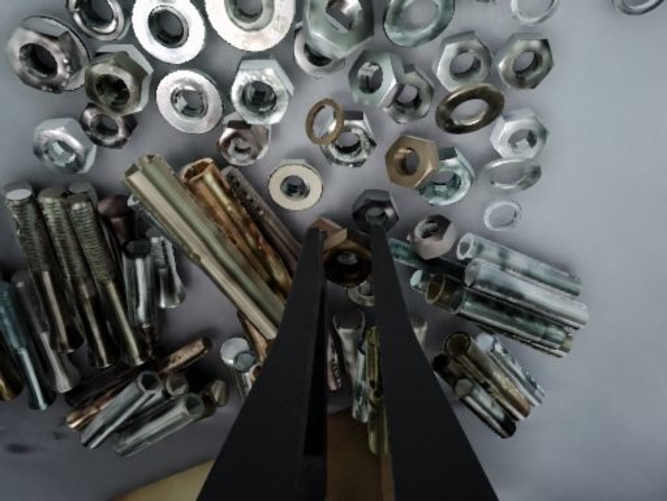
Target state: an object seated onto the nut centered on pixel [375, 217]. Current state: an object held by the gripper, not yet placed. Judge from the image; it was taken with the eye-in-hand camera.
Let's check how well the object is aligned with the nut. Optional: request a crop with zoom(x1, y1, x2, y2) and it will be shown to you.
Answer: zoom(240, 150, 420, 330)
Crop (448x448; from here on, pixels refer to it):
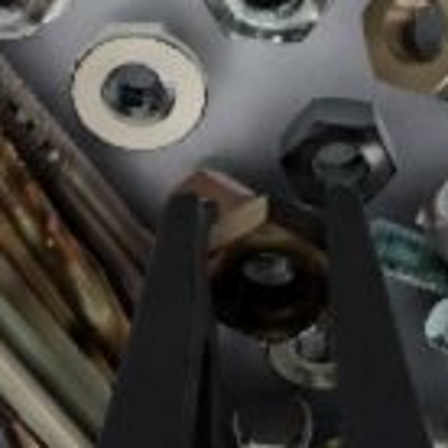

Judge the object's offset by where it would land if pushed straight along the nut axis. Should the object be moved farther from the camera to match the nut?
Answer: No

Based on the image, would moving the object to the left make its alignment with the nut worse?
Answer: Yes

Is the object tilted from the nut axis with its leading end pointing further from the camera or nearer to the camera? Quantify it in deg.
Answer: 9° further

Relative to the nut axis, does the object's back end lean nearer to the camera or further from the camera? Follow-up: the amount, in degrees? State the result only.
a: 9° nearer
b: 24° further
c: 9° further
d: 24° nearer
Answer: a
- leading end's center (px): [271, 254]
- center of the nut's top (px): [338, 168]
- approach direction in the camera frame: [0.02, -0.64, 0.77]
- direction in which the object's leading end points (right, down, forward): [0.03, -0.52, 0.85]
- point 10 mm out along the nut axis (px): [343, 220]
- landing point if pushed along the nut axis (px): [270, 209]
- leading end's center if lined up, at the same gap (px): [342, 213]
